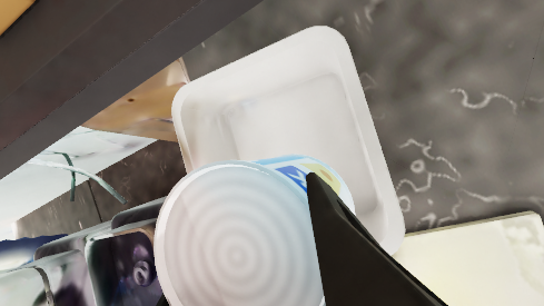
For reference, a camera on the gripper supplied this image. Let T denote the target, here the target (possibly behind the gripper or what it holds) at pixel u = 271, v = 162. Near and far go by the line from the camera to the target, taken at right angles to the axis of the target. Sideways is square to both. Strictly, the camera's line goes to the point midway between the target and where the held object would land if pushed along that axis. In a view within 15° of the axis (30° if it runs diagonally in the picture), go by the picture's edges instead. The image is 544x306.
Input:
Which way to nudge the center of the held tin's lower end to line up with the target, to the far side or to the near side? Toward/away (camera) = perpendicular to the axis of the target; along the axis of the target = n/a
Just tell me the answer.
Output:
Far side
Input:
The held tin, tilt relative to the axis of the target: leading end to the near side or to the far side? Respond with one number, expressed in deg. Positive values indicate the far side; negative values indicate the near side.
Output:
1
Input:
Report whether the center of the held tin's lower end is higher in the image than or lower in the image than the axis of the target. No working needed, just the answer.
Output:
Lower
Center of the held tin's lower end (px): [295, 212]
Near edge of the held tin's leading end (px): [349, 189]
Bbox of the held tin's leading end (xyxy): [242, 153, 355, 270]
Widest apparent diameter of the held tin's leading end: 120 px
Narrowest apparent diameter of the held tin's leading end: 109 px
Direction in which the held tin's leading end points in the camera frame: [0.33, 0.00, 0.94]
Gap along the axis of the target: 37.8 mm
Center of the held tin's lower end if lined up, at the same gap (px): [250, 167]
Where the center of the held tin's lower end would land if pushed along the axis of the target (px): [310, 199]
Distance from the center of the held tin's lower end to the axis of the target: 41.7 mm
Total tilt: 2 deg
